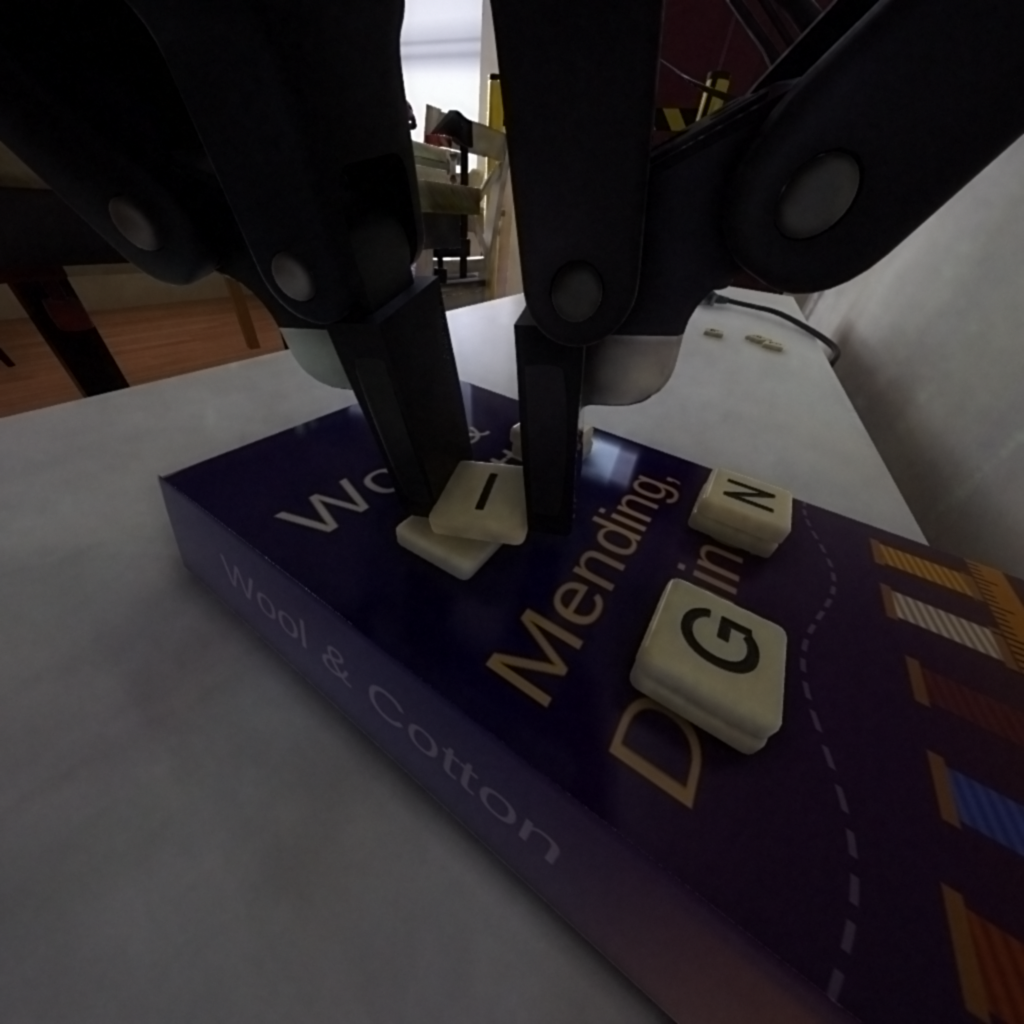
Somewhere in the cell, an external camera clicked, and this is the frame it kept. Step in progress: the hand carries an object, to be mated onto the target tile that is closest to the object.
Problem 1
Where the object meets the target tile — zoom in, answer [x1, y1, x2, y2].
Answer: [310, 370, 620, 680]
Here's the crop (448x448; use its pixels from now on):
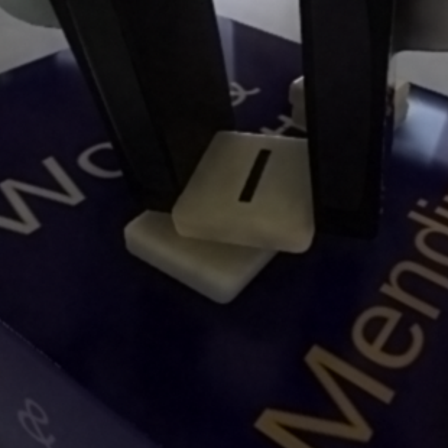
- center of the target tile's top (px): (213, 219)
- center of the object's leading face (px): (258, 196)
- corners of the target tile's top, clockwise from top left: (117, 227), (203, 165), (301, 211), (226, 287)
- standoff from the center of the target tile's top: 4.0 mm
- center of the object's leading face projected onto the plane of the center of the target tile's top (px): (257, 216)
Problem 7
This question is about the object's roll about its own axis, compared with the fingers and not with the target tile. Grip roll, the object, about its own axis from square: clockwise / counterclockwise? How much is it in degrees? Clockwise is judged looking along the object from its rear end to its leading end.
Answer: counterclockwise, 1°
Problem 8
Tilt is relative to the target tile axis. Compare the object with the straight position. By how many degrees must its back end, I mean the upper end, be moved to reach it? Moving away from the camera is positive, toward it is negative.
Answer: +5°
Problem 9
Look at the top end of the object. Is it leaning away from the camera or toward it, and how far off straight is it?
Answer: Toward the camera, 5 degrees
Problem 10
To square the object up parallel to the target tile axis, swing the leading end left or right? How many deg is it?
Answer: left, 9°
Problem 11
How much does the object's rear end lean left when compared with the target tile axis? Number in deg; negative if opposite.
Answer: +9
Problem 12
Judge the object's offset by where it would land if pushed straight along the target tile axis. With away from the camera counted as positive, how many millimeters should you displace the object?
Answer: -0.8 mm
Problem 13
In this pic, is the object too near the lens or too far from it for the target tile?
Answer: Too far
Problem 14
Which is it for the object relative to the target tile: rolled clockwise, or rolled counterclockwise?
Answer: counterclockwise
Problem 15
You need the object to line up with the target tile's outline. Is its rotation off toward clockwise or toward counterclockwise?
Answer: It's off toward counterclockwise.
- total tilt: 11°
